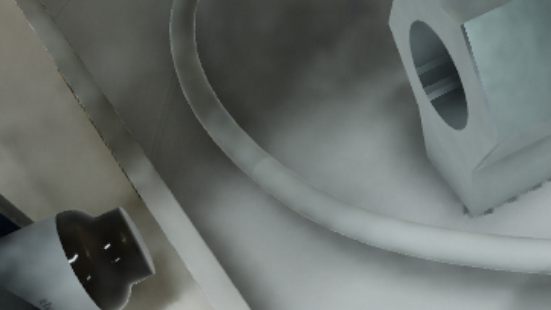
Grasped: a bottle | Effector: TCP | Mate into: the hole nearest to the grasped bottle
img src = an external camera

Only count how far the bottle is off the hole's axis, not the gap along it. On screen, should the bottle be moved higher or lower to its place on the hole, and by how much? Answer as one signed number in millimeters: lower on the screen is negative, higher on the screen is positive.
+4 mm
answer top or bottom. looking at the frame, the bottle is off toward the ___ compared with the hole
bottom
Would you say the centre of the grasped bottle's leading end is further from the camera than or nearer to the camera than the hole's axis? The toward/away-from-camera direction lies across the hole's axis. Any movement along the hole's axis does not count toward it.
further
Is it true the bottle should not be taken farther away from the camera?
Yes
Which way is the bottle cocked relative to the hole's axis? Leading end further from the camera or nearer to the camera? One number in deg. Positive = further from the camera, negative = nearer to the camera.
1
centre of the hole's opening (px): x=437, y=76
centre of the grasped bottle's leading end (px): x=136, y=240
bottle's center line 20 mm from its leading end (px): x=44, y=283
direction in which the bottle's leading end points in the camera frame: [0.88, -0.43, 0.17]
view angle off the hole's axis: 71°
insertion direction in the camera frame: [0.89, -0.44, 0.15]
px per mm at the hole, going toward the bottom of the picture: 4.6
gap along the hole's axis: 73 mm
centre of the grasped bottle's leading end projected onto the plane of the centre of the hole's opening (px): x=439, y=97
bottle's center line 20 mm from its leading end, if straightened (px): x=45, y=283
